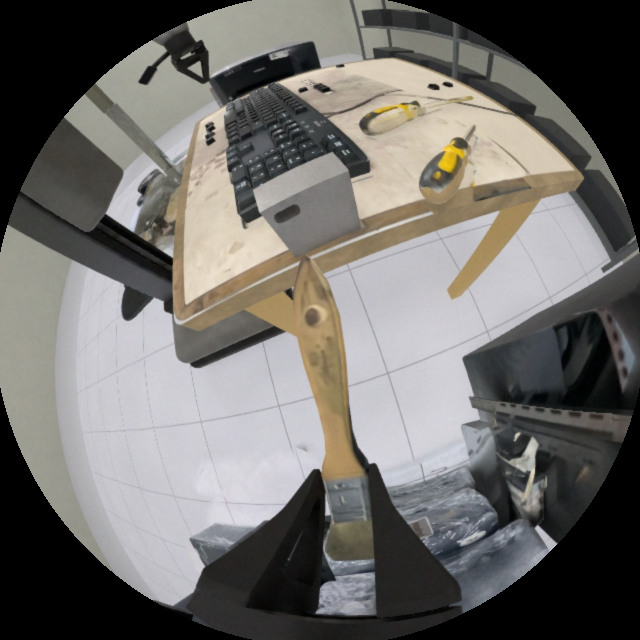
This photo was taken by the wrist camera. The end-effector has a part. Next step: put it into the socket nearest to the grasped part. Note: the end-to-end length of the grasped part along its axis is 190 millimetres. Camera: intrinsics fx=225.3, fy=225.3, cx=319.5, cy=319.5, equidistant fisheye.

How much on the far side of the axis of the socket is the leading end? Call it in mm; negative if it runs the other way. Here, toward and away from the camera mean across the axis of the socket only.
0.4
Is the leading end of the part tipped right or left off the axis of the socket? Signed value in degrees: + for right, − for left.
10
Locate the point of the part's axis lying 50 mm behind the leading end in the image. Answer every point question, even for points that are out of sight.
[323, 351]
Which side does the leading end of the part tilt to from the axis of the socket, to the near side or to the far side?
Near side
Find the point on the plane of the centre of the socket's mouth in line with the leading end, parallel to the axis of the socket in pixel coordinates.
[287, 214]
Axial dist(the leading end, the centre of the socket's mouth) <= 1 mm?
No
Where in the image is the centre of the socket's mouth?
[287, 214]
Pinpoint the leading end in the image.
[305, 256]
